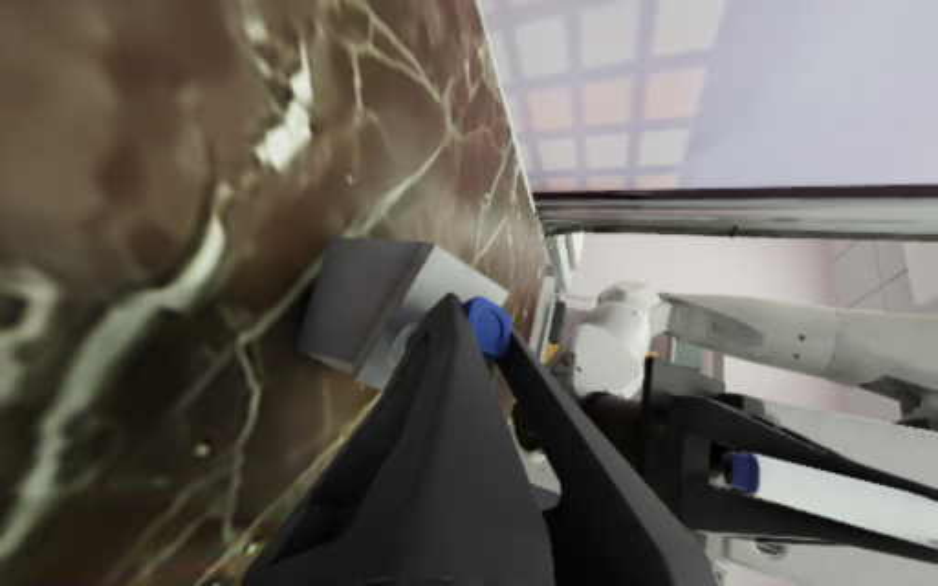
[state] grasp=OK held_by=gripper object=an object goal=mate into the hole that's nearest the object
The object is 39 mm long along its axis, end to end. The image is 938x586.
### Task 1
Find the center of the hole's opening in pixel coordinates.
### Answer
(419, 350)
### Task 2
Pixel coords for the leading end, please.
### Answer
(424, 349)
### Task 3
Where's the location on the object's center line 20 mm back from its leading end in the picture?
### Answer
(453, 339)
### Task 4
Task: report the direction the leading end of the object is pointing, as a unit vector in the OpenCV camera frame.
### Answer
[-0.58, 0.30, 0.75]
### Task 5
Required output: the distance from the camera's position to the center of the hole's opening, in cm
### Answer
13.6 cm
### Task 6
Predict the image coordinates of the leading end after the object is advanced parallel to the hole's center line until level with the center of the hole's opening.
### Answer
(419, 343)
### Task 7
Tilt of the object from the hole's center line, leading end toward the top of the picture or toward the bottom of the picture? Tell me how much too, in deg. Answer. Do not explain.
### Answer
26 degrees down
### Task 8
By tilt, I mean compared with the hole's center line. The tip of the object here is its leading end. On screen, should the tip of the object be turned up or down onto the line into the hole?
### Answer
up
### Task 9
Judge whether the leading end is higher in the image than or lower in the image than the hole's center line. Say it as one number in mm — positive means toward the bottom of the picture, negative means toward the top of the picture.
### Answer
-2.9
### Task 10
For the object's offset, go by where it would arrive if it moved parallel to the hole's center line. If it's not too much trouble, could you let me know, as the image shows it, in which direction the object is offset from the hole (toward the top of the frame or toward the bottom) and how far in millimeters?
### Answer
Toward the top of the frame, 2.9 mm
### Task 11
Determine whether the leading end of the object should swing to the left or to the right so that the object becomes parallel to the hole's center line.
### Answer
right
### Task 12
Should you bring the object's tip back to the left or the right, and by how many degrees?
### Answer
The right, 18°
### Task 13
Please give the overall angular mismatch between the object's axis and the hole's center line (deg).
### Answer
32
